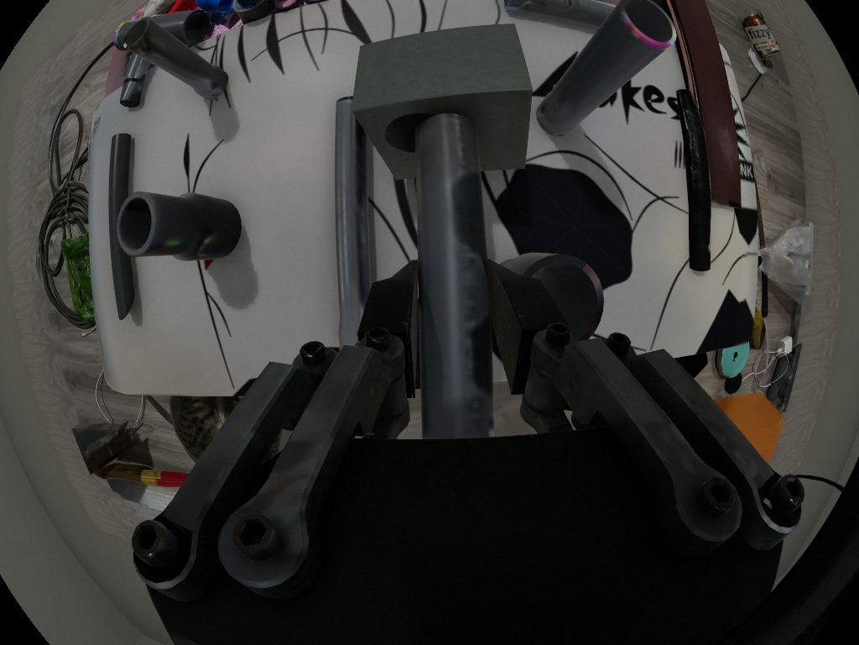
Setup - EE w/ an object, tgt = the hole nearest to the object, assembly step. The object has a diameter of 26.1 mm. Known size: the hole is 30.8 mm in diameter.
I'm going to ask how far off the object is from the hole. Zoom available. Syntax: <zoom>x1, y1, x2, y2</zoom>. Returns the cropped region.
<zoom>240, 30, 570, 360</zoom>
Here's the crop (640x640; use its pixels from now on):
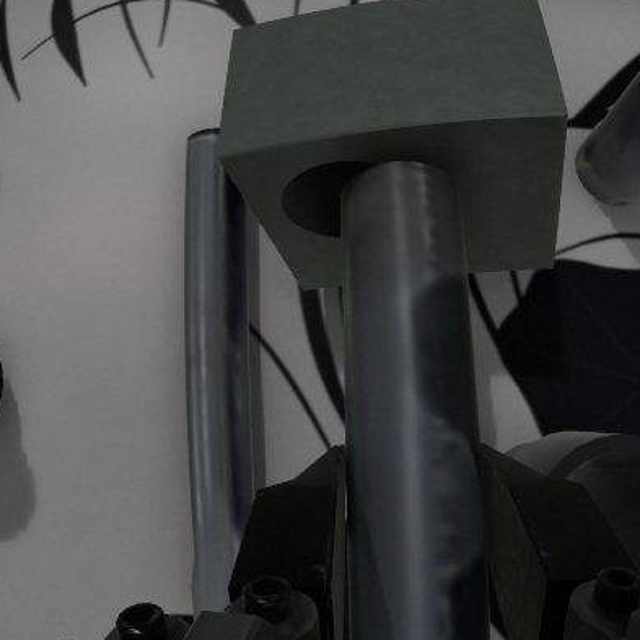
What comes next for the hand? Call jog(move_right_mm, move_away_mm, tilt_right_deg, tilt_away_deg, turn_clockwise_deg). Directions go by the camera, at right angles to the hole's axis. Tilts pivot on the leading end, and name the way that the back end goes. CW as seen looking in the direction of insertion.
jog(-11.6, 4.8, 0, 1, 0)
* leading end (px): (399, 197)
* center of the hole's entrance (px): (348, 202)
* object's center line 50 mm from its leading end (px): (411, 402)
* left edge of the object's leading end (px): (340, 199)
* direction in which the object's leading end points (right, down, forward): [-0.03, -0.99, 0.11]
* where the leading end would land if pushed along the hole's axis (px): (399, 188)
